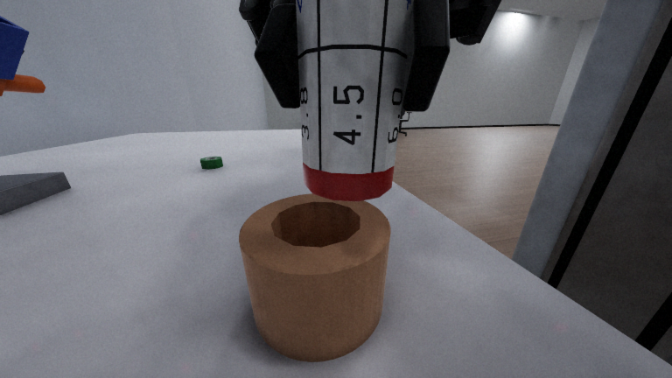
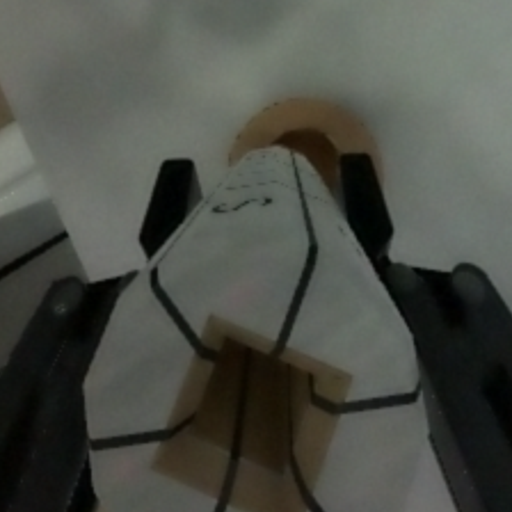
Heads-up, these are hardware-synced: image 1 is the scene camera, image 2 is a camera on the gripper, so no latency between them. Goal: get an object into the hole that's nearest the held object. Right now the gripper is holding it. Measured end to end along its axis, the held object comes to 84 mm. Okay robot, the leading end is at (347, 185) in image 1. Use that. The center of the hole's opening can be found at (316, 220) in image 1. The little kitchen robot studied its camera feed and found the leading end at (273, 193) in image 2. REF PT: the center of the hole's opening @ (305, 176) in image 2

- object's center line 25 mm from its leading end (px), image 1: (350, 111)
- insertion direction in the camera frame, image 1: [0.00, 0.93, 0.36]
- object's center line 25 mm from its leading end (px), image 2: (271, 216)
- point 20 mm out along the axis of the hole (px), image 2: (310, 189)
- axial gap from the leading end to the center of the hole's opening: 14.5 mm
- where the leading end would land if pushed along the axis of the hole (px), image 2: (273, 183)
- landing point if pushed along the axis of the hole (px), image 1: (346, 220)

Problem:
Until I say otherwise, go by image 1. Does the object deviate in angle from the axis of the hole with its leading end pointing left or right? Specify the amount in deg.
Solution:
1 degree left
